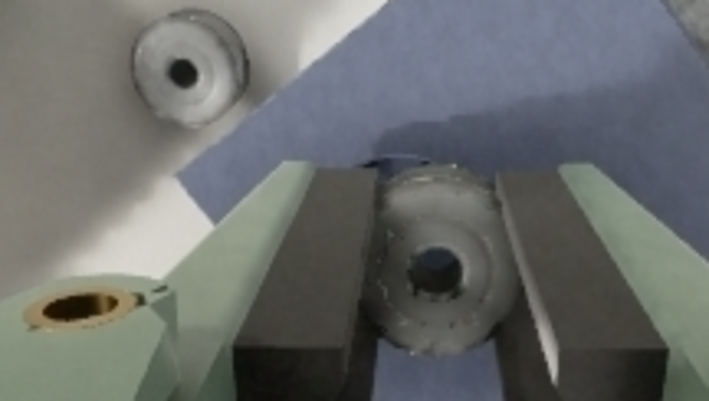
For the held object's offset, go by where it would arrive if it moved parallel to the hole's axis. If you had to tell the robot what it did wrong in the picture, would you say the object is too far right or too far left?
I'd say it's too far right.
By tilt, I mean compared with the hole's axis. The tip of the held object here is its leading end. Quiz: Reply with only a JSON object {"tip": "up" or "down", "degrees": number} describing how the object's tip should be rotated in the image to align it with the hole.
{"tip": "down", "degrees": 11.6}
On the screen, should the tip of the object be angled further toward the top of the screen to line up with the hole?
No
